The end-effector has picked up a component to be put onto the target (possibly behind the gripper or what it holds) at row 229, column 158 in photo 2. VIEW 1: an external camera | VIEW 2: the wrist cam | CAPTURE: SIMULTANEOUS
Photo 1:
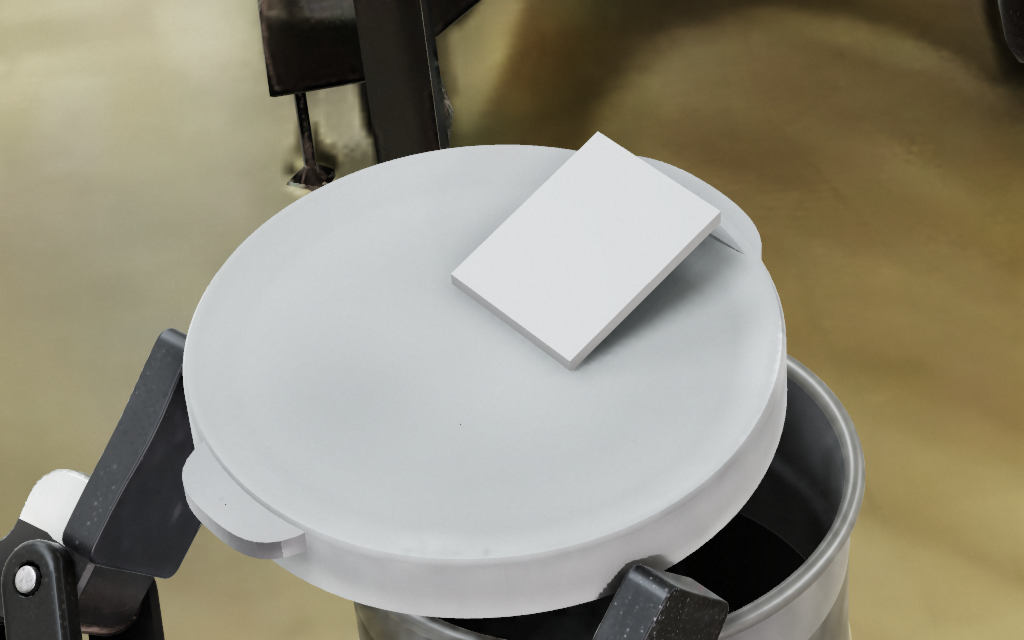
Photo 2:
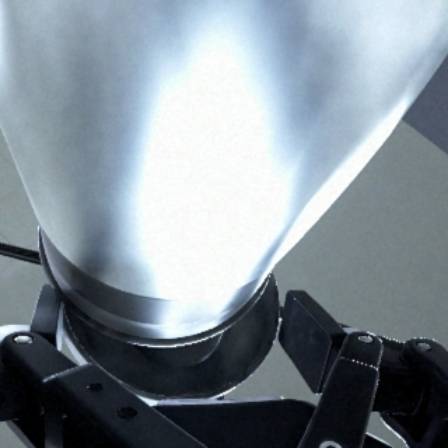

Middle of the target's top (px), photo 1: (591, 465)
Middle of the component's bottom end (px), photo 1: (488, 396)
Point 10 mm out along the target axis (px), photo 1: (587, 413)
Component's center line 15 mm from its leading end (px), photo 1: (481, 321)
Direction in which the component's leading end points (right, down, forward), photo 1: [0.06, 0.73, 0.68]
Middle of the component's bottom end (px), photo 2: (174, 287)
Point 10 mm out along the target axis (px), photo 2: (156, 243)
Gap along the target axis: 19.2 mm
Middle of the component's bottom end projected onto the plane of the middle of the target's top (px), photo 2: (181, 265)
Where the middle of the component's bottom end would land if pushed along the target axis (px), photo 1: (499, 495)

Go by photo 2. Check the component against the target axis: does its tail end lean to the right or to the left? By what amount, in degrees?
4 degrees left

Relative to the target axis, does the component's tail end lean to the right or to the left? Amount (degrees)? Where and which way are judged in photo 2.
4 degrees left

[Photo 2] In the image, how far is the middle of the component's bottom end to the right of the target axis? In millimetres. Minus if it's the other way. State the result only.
+10.5

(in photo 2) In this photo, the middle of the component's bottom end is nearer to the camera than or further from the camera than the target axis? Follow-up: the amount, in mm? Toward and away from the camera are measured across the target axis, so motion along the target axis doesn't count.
11.1 mm nearer

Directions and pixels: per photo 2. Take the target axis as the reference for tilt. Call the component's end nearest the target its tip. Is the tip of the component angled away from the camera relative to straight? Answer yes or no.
yes
